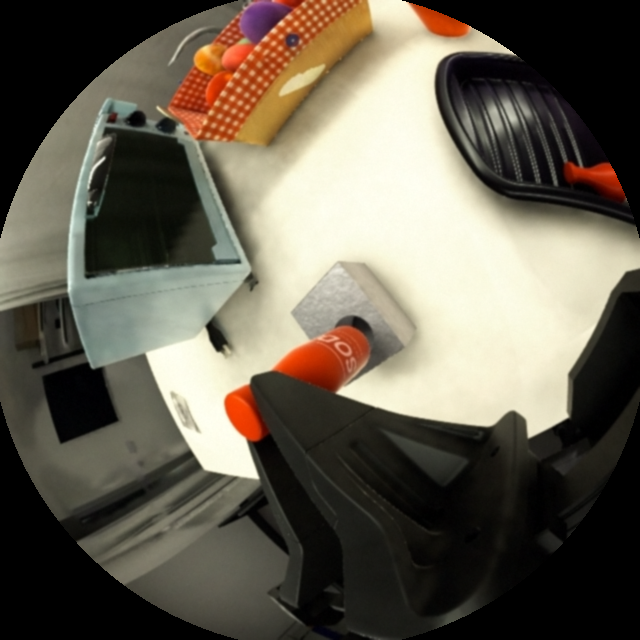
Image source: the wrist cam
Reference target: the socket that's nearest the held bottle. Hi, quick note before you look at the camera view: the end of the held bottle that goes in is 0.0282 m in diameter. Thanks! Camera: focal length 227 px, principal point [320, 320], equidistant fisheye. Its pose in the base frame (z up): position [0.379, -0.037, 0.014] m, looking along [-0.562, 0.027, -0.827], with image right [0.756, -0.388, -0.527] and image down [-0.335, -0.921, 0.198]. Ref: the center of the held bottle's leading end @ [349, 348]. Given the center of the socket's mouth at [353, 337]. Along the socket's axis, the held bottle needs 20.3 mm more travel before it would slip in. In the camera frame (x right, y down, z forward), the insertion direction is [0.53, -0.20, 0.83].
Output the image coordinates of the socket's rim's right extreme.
[374, 340]
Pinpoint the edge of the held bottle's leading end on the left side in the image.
[328, 344]
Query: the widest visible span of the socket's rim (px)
44
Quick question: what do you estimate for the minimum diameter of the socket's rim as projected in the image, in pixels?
39
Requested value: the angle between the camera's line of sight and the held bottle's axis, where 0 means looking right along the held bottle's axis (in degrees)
31.7
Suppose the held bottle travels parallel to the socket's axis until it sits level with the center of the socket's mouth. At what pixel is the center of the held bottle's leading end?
[361, 339]
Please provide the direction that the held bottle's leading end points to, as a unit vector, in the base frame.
[0.01, 0.00, -1.00]
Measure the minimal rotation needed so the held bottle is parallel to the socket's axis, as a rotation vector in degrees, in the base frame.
[0, 1, 0]
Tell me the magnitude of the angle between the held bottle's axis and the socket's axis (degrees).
0.6
